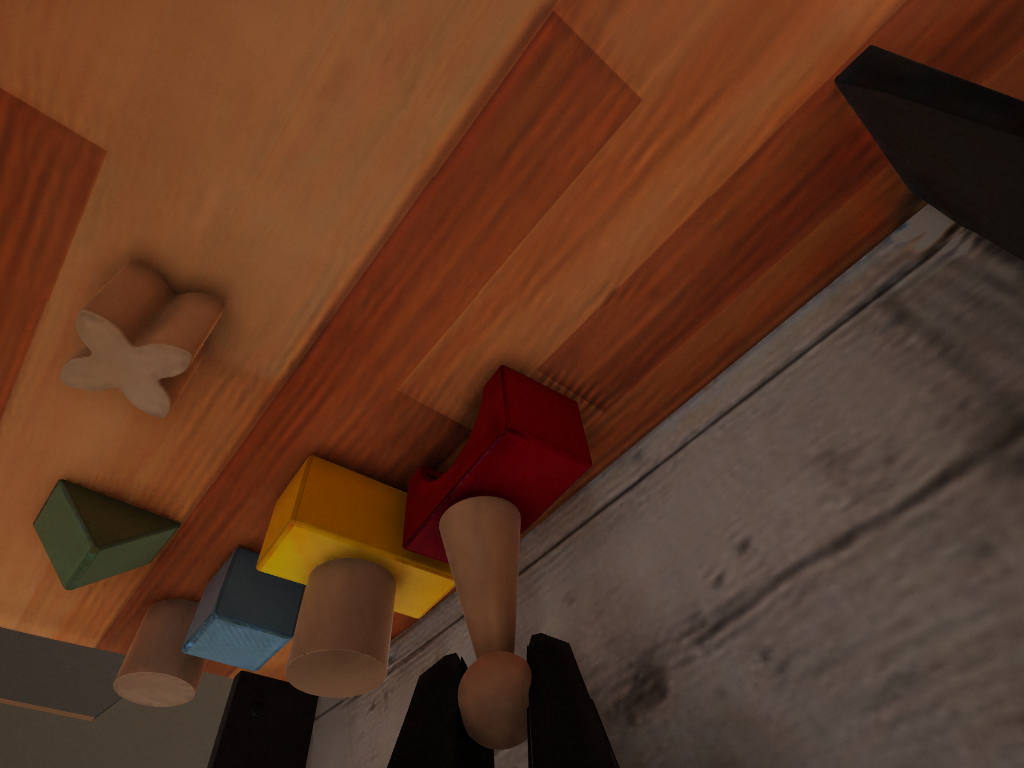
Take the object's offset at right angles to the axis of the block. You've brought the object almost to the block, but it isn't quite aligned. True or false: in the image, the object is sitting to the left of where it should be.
True
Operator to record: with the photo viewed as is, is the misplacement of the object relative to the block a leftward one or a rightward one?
Leftward
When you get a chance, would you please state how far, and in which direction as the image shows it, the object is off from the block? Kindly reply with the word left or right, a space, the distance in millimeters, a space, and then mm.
left 3.9 mm
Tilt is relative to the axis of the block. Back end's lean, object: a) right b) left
a
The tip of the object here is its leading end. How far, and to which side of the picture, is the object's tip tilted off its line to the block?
4° to the left
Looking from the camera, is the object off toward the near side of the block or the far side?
Far side
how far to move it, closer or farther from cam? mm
closer, 2.0 mm
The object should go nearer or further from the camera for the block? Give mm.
Nearer, 2.0 mm.
